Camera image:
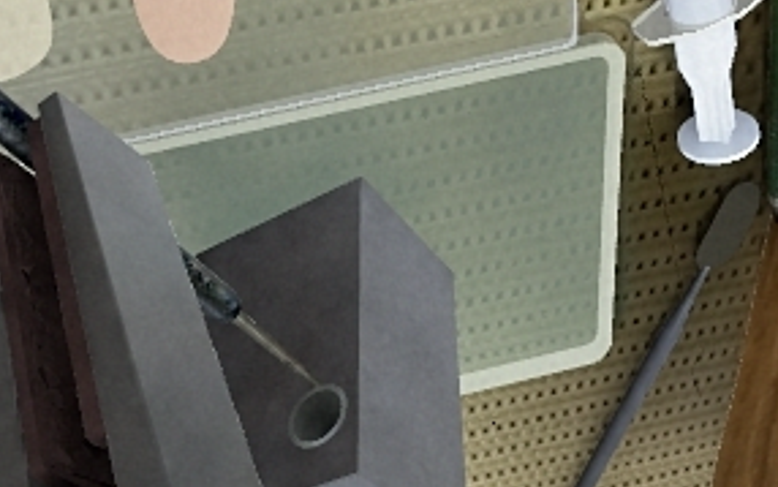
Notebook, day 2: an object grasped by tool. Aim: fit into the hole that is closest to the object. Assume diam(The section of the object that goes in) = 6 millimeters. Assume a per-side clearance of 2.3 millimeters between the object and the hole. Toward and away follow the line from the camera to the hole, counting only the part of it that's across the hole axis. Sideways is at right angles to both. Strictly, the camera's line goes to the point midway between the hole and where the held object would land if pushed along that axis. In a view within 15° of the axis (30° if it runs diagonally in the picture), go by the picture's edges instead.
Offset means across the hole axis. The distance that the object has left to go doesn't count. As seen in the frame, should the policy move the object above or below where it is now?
Below
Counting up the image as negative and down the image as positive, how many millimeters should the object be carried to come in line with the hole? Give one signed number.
+4.4 mm
